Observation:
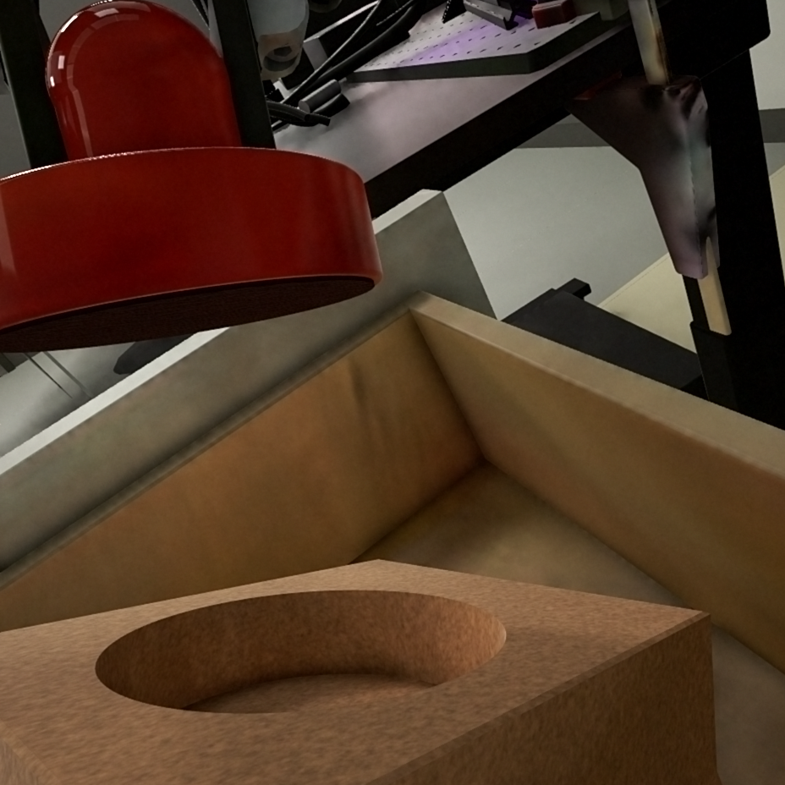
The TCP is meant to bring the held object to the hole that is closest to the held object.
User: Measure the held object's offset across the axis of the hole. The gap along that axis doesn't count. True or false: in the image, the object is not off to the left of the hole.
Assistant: False

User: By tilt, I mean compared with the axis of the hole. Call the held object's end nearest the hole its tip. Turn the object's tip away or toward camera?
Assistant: toward

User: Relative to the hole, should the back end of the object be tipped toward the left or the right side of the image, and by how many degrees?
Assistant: Toward the right side, 11 degrees

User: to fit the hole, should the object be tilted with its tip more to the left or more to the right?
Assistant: left
